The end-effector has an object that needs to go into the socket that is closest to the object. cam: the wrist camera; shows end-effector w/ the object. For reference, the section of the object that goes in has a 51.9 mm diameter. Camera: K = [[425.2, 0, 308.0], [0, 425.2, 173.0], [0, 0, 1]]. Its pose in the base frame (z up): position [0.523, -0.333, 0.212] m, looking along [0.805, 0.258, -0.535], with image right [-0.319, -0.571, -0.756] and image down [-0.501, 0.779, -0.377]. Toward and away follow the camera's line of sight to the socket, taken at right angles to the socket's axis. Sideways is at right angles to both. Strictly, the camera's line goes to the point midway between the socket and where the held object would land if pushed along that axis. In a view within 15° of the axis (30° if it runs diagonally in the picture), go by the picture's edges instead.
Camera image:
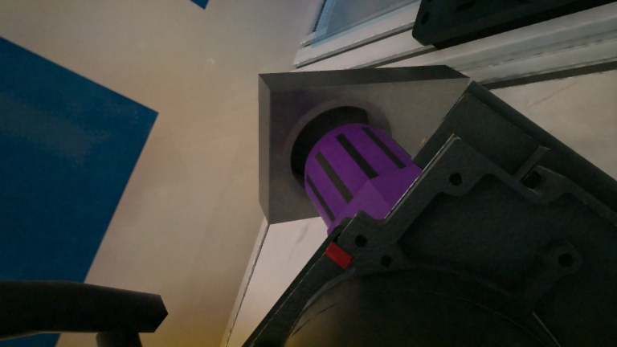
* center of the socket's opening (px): [338, 153]
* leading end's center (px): [345, 162]
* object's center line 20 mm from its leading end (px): [362, 183]
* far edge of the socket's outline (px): [362, 183]
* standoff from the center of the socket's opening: 3.9 mm
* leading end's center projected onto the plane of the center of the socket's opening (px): [342, 158]
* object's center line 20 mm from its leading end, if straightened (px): [361, 181]

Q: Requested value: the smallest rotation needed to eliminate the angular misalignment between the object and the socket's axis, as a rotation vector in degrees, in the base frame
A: [0, 3, 2]

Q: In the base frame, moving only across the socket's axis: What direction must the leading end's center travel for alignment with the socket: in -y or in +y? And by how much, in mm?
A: 1.5 mm -y

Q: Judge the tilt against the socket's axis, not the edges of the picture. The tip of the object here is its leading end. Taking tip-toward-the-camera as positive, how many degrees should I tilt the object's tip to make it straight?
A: -4 degrees

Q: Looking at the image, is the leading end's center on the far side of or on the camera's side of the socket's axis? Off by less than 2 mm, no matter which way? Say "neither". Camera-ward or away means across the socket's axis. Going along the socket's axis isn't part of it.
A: far side

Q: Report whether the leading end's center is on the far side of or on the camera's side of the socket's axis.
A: far side
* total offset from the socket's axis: 4.4 mm
